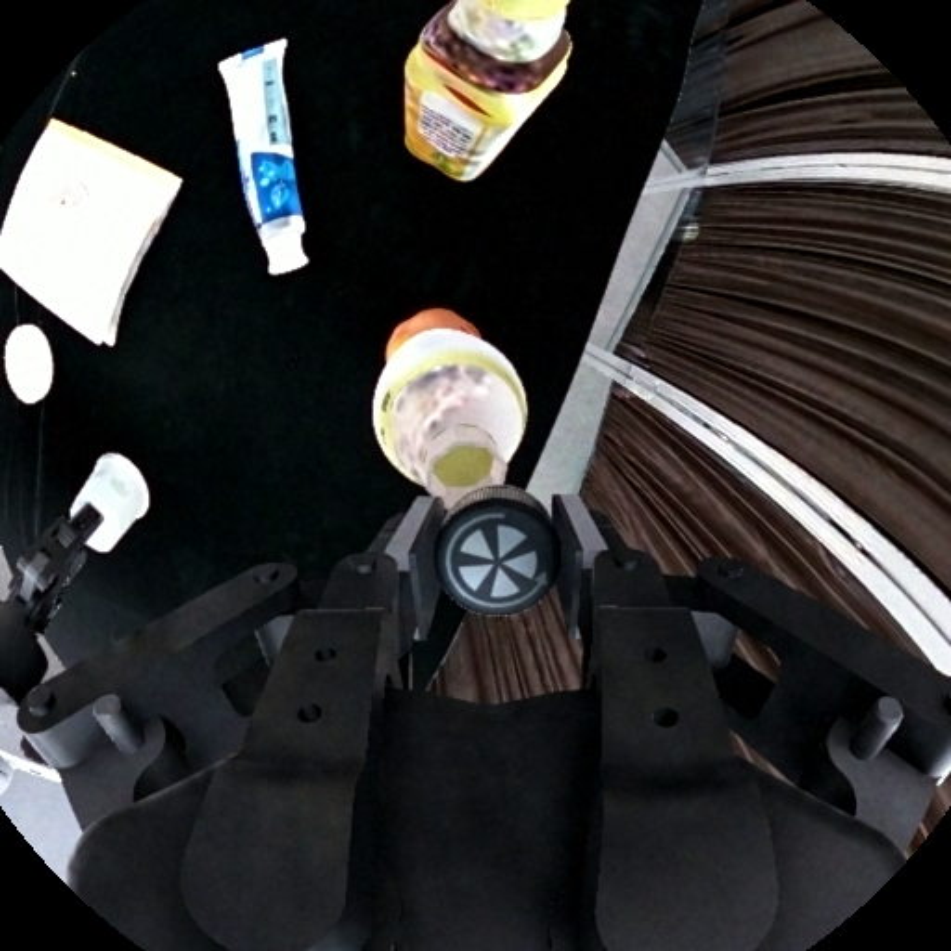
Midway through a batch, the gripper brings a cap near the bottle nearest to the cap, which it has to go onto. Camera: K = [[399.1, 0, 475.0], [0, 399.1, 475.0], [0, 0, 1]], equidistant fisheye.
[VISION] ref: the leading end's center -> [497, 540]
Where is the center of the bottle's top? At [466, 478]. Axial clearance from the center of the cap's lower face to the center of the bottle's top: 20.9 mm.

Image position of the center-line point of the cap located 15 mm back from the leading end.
[497, 561]
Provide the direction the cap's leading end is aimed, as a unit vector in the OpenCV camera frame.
[0.06, -0.18, 0.98]
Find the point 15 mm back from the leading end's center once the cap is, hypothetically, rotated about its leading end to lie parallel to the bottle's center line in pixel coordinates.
[509, 577]
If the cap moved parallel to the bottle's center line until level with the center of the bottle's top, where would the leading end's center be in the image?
[485, 499]
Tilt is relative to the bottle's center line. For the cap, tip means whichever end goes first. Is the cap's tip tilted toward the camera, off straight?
No.
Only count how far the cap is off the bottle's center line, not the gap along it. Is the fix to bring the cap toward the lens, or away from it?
Toward the lens, 9.7 mm.
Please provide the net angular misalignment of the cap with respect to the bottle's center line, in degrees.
22°
